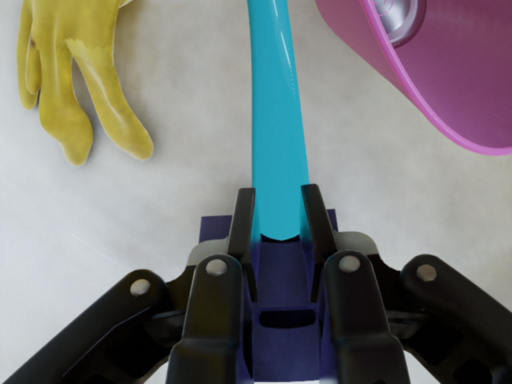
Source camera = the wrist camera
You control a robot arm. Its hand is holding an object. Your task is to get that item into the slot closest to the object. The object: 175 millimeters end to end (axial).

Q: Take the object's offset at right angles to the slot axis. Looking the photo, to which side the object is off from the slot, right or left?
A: Left
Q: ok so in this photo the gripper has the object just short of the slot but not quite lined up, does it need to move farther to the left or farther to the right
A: farther to the right
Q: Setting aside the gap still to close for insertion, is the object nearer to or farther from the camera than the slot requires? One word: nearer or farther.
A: nearer
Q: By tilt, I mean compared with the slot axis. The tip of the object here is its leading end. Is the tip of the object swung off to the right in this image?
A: No.
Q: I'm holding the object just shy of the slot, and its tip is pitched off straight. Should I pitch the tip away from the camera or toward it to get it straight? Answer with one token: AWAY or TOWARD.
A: AWAY
